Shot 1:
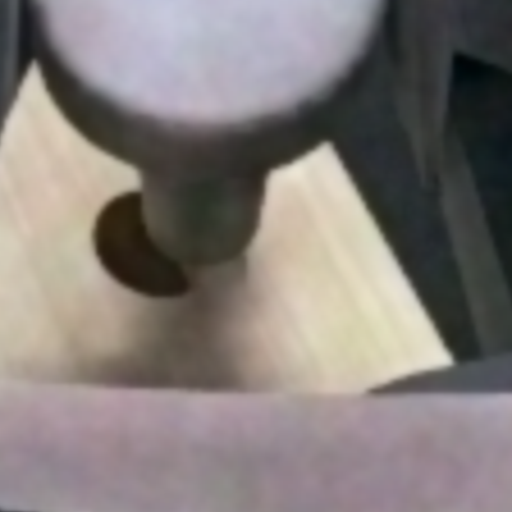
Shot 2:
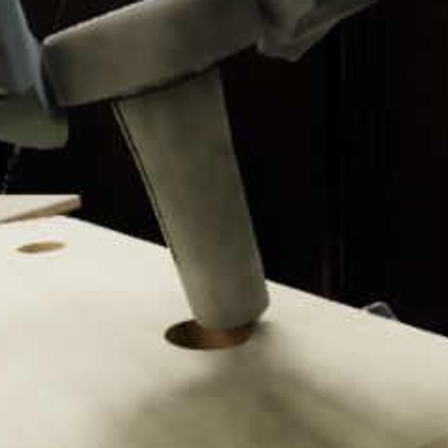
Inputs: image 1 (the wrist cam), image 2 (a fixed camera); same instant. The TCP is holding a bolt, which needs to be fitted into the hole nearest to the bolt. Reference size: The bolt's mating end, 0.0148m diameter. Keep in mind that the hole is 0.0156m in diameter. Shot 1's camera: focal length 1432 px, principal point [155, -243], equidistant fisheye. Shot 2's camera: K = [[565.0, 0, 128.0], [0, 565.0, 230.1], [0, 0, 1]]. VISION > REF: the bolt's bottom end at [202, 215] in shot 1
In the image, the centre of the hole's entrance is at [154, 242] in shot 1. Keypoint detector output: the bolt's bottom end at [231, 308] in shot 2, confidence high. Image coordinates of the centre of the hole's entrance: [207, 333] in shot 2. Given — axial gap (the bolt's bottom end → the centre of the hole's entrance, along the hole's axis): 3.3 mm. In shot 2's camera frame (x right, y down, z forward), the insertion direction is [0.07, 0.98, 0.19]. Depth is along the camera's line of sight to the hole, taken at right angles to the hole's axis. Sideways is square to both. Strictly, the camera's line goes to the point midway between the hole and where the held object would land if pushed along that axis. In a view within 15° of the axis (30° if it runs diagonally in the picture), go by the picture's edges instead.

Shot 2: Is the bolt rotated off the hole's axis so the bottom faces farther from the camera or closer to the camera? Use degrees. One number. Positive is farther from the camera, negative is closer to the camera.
+11

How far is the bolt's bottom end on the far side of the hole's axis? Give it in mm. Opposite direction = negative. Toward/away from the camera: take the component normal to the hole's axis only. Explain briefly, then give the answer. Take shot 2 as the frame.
Shot 2: bottom at [231, 308], hole at [207, 333]
Shot 1: bottom at [202, 215], hole at [154, 242]
Let g be the gap along the axis, d the offset away from shot 2's camera, and s the offset to the right in shot 2
s ≈ 4.5 mm
In shot 2 it looks 4.5 mm out along the axis: 0.93 g + 0.37 d - 0.01 s = 4.5
In shot 1 it looks 5.7 mm out along the axis: 0.55 g + 0.82 d + 0.15 s = 5.7
Solving: g = 3.3 mm, d = 3.9 mm
So: +3.9

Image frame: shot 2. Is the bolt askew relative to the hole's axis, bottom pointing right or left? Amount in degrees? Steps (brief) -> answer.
Bottom at [231, 308]
50 mm back along its center line: [149, 38]
If it were straight, that would be at [221, 26]
The difference has a component of 70.4 px left
At about 6.18 px/mm, that's 70.4 / 6.18 = 11.4 mm
Its upper end leans asin(11.4 / 50) = 13° that way, so its bottom points right
So: right, 13°
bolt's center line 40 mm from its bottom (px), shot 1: [206, 52]
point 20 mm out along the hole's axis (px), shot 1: [198, 156]
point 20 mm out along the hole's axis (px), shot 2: [202, 225]
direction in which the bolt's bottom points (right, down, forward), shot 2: [0.32, 0.89, 0.32]
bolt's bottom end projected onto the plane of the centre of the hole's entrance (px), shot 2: [232, 325]
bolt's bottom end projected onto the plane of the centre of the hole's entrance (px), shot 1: [195, 228]

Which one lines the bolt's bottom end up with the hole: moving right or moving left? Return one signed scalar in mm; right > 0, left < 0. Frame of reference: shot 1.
-3.7

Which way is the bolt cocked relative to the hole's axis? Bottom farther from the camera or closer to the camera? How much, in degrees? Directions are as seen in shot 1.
farther, 13°

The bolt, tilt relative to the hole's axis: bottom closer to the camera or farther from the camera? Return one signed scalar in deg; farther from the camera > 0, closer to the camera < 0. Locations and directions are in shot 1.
+13

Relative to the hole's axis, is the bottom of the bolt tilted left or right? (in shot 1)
right
